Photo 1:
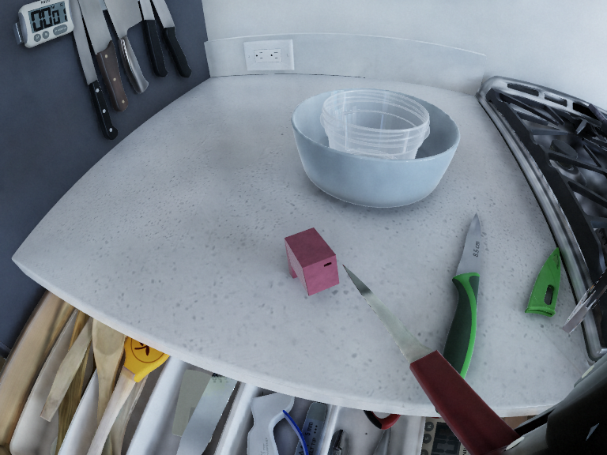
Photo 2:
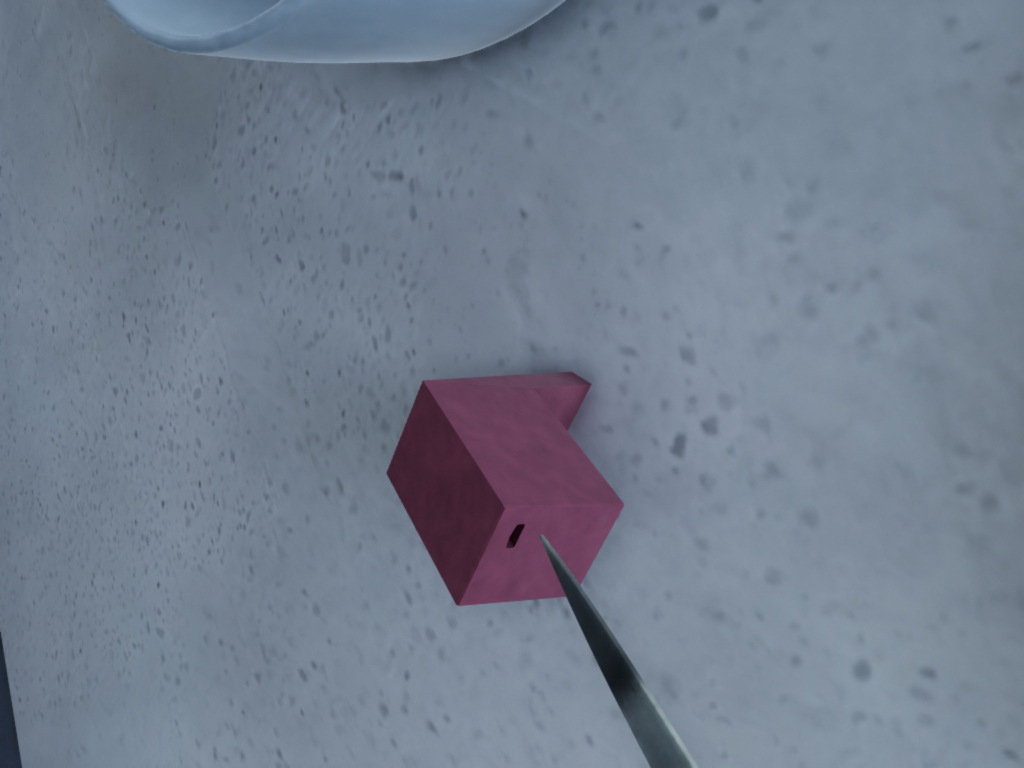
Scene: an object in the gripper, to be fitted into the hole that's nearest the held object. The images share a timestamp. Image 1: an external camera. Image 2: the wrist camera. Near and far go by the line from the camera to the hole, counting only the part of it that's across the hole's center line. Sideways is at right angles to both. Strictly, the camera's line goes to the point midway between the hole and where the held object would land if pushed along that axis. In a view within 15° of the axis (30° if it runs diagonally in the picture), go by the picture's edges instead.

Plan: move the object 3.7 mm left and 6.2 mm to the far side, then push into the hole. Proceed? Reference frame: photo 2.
Not yet. Swing the object's rear end 4° right and 3° to the far side, pivoting on its leading end. Then make that move, and slide it straight in.
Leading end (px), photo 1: [342, 264]
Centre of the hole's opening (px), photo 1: [327, 264]
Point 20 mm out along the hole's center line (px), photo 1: [342, 284]
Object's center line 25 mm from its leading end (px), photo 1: [362, 288]
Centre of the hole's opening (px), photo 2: [514, 536]
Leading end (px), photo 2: [541, 534]
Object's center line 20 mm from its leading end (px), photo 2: [595, 633]
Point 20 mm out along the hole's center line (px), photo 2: [572, 627]
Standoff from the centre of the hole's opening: 7.1 mm
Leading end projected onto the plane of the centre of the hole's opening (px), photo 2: [521, 504]
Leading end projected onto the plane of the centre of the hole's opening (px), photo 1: [337, 258]
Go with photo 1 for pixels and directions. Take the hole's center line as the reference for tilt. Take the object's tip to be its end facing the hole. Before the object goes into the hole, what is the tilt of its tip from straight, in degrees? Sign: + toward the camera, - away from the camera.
-5°
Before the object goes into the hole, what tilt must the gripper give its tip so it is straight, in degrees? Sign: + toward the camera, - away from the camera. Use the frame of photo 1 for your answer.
+5°
